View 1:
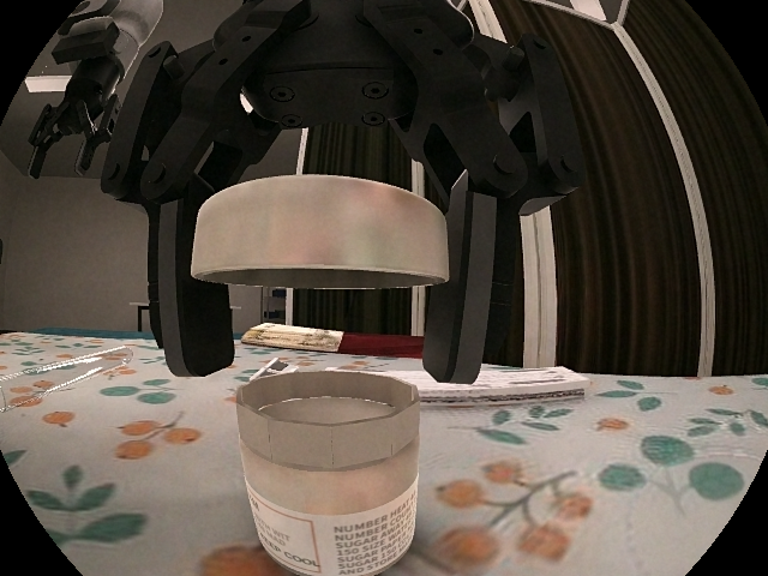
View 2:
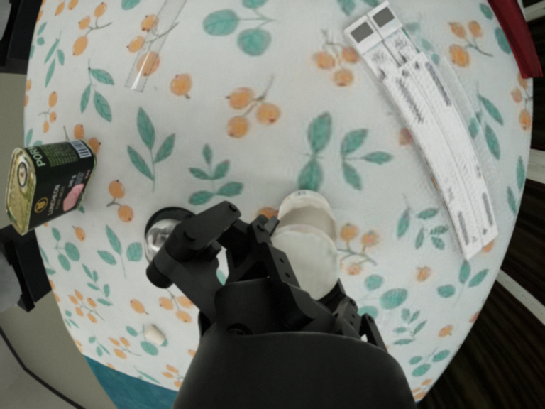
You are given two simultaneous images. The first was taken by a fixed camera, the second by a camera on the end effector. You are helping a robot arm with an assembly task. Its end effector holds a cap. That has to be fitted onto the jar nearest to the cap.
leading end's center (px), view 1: [319, 282]
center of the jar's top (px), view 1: [327, 389]
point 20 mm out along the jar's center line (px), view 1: [326, 314]
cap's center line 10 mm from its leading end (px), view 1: [321, 237]
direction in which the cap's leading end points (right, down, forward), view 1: [0.00, 1.00, -0.06]
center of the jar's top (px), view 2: [307, 234]
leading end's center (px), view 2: [297, 261]
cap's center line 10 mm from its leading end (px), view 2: [297, 269]
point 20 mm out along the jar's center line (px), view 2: [309, 246]
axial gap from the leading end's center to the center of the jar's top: 27.2 mm
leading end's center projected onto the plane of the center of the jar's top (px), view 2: [297, 244]
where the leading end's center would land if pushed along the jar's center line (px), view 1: [320, 403]

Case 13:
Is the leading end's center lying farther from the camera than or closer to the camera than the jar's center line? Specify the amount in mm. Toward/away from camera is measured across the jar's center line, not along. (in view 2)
farther, 7.6 mm

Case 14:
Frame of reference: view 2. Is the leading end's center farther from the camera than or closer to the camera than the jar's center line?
farther

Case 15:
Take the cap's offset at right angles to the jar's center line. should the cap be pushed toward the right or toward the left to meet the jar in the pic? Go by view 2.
toward the right

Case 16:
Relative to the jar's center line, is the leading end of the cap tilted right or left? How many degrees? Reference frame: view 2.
right, 1°
